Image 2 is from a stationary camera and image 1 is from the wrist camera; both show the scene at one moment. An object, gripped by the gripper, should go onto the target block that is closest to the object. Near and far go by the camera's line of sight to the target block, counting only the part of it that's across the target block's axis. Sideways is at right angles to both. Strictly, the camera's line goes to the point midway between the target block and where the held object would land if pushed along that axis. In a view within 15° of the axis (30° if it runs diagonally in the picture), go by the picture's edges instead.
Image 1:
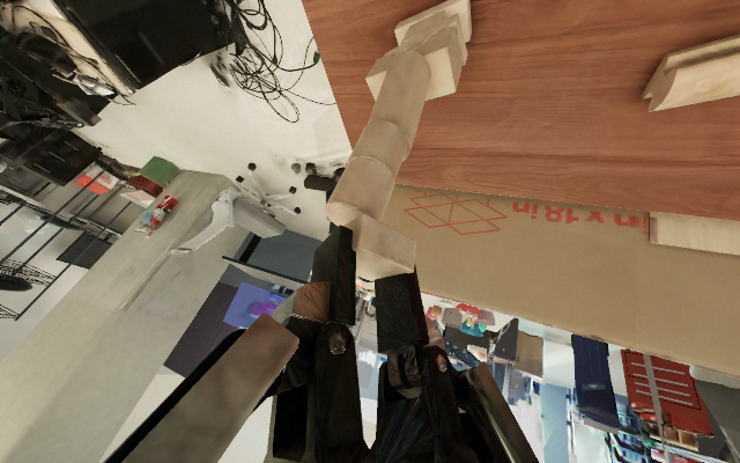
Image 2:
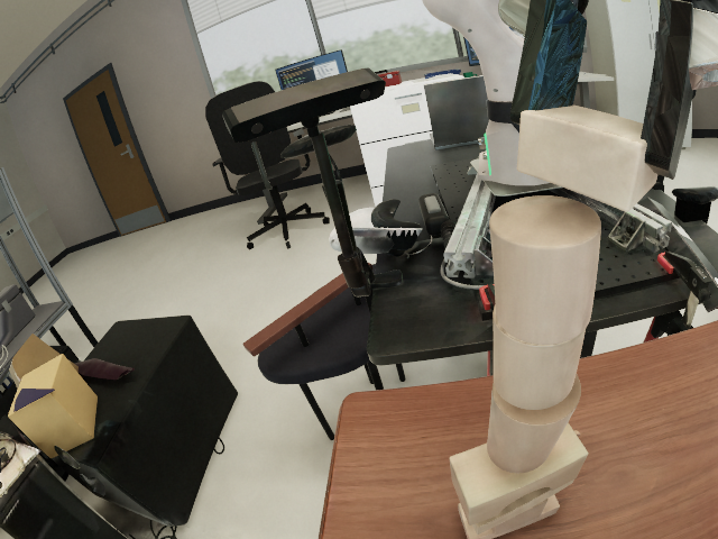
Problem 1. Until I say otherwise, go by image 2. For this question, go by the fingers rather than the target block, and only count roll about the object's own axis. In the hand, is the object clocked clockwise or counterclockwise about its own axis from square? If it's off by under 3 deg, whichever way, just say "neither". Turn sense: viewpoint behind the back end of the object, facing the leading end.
neither
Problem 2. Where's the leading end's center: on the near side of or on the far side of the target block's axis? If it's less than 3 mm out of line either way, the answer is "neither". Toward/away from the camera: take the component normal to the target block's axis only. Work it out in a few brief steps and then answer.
Image 2: leading end at (592, 177), target block at (545, 217)
Image 1: leading end at (370, 237), target block at (350, 220)
Let g be the gap along the axis, d the offset away from image 2's camera, and s the offset to the right in image 2
s ≈ 12.1 mm
In image 2 it looks 10.2 mm out along the axis: 0.9 g + 0.43 d - 0.03 s = 10.2
In image 1 it looks 3.0 mm out along the axis: 0.89 g - 0.45 d - 0.03 s = 3.0
Solving: g = 7.9 mm, d = 8.1 mm
Final answer: far side
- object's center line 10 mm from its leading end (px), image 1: (367, 257)
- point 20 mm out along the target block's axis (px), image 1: (335, 255)
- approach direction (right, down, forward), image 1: [0.32, -0.84, 0.44]
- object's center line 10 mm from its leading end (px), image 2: (598, 138)
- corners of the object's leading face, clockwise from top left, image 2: (515, 171), (565, 152), (656, 184), (628, 214)
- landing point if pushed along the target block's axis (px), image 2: (591, 206)
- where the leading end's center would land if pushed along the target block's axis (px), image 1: (376, 222)
